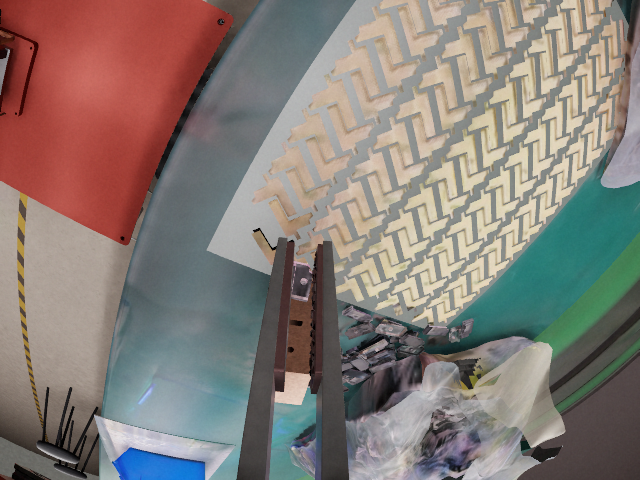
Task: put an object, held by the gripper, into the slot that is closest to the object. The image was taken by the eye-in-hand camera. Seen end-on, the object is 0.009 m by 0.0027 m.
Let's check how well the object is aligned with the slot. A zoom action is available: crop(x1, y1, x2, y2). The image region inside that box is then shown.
crop(230, 240, 340, 350)
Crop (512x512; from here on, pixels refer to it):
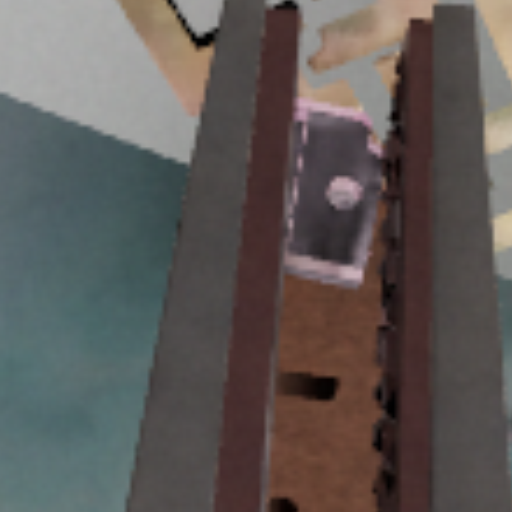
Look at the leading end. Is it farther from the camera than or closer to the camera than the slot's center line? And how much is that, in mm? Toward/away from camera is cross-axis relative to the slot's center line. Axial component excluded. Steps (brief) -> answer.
Leading end at [317, 270], slot at [291, 383]
Gap along the axis ≈ 15.2 mm
Pushed straight in, it lands at [296, 369]
Its miss has a component of 15.4 px farther from the camera
Scale that way ≈ 7.28 px/mm
Offset = 15.4 / 7.28 = 2.1 mm
So: Farther, 2.1 mm
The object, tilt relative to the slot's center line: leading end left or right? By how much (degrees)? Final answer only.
Right, 1 deg
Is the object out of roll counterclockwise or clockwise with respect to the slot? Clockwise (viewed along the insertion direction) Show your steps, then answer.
Across its leading end, its midline runs from [272, 260] to [362, 280]
Matched to the slot, that would run from [271, 264] to [363, 276]
So it's rolled about 7° clockwise
So: Clockwise
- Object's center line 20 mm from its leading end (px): [342, 126]
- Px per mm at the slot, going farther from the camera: 7.3
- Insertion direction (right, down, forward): [-0.19, 0.80, 0.57]
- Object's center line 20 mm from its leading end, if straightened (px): [350, 116]
